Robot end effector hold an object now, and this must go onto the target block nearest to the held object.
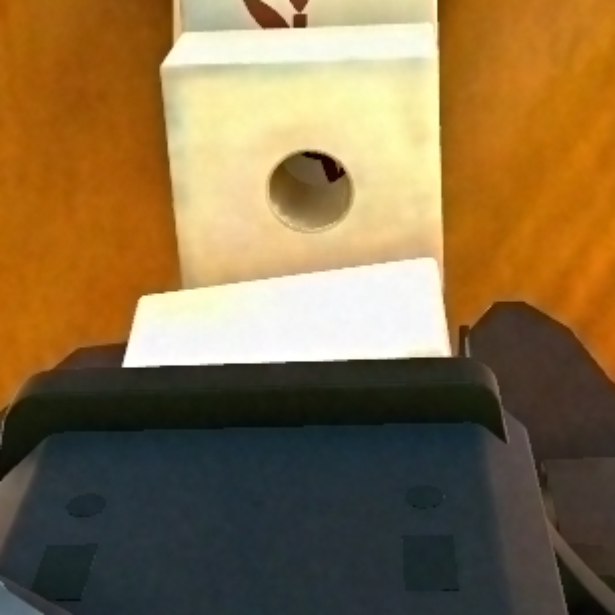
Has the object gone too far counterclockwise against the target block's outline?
Yes
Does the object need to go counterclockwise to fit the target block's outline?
No
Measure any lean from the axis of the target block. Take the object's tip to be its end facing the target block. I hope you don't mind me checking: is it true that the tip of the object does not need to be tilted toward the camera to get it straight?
Yes
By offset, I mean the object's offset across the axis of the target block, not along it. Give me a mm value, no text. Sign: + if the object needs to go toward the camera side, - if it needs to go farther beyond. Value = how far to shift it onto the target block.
17.6
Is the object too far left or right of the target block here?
right
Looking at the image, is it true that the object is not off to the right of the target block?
No
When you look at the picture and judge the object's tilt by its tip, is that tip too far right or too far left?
The tip is too far left.
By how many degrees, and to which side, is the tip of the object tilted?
3° to the left
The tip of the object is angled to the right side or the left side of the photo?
It is angled to the left side.
